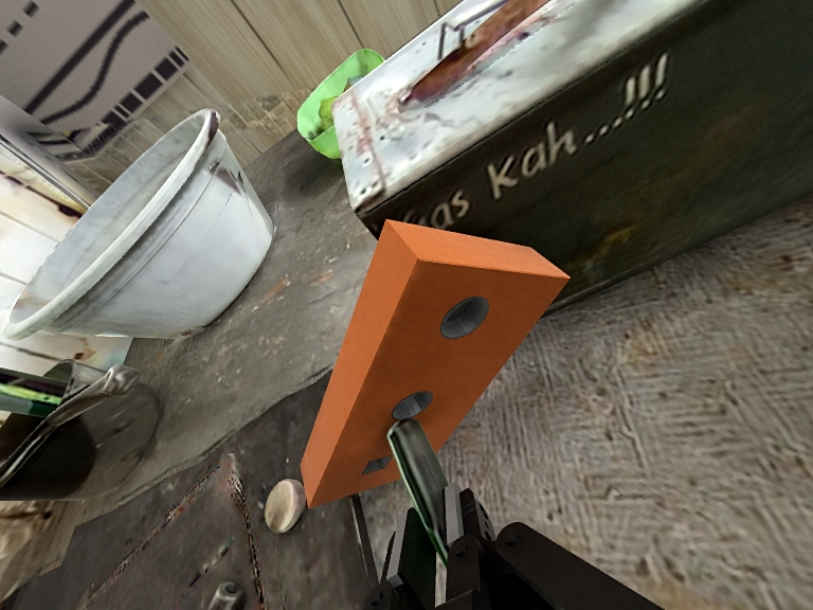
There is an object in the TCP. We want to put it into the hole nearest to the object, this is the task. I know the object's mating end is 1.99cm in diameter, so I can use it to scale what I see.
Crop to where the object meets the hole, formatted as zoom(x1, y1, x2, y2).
zoom(310, 320, 510, 520)
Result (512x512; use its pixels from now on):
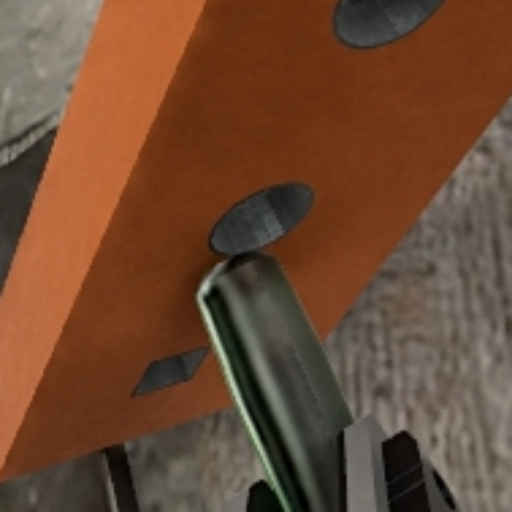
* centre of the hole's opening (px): (262, 220)
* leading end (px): (230, 265)
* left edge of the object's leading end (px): (195, 283)
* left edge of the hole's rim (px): (213, 246)
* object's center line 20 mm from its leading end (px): (271, 357)
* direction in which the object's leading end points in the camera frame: [-0.43, -0.75, 0.50]
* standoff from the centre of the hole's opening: 3.5 mm
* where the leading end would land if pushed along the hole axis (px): (224, 251)

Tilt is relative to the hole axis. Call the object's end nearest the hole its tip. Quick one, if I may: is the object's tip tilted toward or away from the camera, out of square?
Toward

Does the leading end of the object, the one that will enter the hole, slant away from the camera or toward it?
toward

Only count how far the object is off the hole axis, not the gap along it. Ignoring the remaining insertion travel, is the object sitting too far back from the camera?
Yes.
